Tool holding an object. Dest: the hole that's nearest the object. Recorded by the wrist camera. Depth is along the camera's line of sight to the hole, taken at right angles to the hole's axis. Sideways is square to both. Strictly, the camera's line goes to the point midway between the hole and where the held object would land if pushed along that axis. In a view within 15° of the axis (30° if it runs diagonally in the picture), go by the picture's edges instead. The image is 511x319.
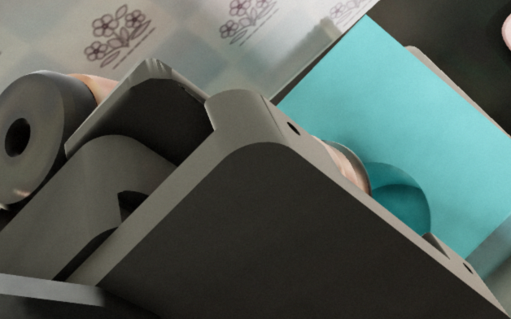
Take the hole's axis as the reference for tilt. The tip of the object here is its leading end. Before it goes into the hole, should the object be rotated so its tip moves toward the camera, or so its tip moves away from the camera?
It should be rotated so its tip moves away from the camera.
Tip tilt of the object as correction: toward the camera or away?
As correction, the tip should be tilted 5° away from the camera.
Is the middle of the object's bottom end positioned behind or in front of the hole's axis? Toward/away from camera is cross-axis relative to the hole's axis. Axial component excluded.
behind
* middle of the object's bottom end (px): [317, 204]
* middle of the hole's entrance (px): [364, 226]
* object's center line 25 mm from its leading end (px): [277, 195]
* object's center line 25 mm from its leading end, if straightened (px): [287, 187]
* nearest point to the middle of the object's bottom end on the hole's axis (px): [357, 222]
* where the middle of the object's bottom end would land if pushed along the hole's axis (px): [324, 209]
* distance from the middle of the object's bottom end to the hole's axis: 17.6 mm
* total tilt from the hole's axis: 10°
